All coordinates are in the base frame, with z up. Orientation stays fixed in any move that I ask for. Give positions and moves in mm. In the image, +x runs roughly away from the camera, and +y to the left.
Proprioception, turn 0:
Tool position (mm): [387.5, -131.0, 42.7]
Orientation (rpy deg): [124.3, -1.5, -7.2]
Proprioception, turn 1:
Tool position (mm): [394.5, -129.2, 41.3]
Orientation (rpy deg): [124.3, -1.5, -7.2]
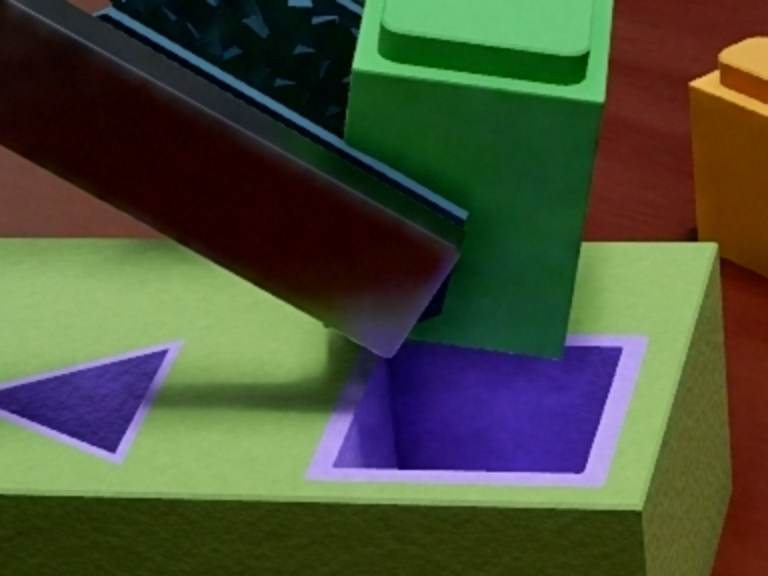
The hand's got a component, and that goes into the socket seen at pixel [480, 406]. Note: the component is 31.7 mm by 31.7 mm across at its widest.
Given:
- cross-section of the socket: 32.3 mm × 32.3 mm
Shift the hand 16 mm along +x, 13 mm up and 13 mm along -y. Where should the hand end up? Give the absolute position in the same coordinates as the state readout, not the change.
[410.5, -142.2, 54.3]
